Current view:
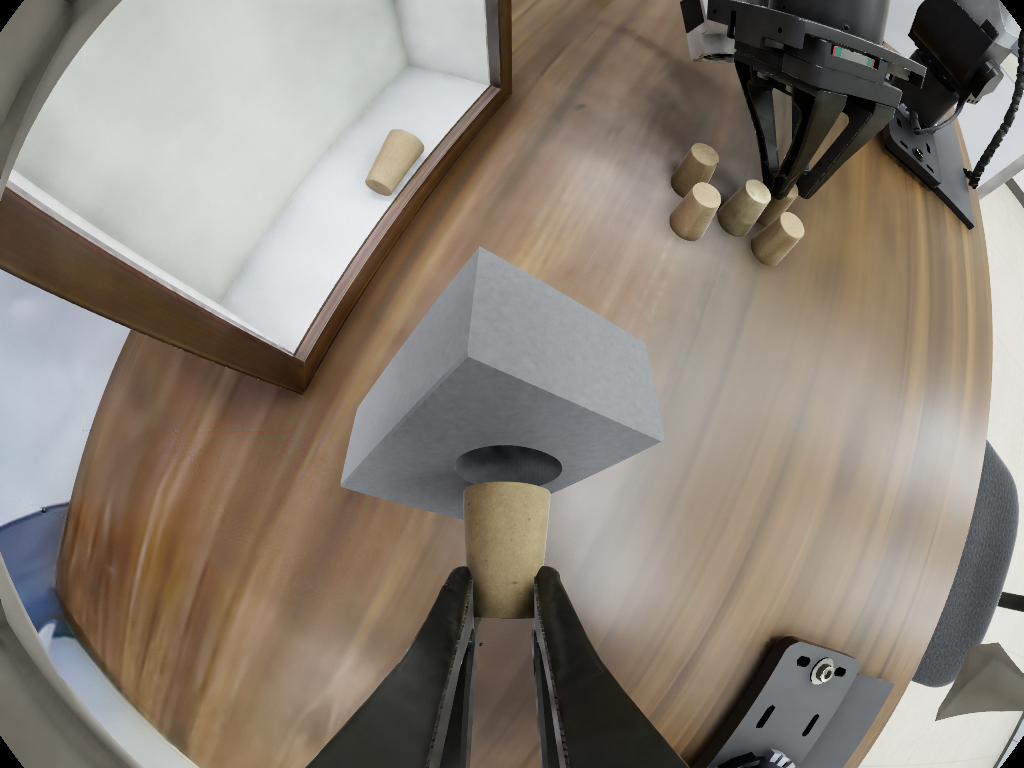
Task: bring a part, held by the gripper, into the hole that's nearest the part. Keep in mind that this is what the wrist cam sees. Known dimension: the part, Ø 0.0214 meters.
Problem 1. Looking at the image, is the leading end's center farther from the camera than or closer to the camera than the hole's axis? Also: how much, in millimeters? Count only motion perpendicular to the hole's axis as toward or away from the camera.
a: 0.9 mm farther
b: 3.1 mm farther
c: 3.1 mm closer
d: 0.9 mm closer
b

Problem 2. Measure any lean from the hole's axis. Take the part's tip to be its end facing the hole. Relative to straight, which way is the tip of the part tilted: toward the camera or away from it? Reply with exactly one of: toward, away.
toward

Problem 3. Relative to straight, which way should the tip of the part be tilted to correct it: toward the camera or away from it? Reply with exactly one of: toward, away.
away

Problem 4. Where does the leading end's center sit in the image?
(506, 493)

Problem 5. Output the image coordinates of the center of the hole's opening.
(507, 469)

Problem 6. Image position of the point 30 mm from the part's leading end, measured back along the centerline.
(503, 615)

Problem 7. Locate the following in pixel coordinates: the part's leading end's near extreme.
(506, 480)

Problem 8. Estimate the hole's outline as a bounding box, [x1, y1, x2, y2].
[454, 445, 561, 489]

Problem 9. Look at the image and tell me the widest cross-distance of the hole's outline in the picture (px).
107 px

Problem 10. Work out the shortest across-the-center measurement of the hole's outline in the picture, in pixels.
44 px

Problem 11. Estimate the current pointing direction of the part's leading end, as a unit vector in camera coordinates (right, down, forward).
[0.02, -0.87, 0.49]

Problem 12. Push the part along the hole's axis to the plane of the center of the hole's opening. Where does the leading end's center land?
(507, 474)
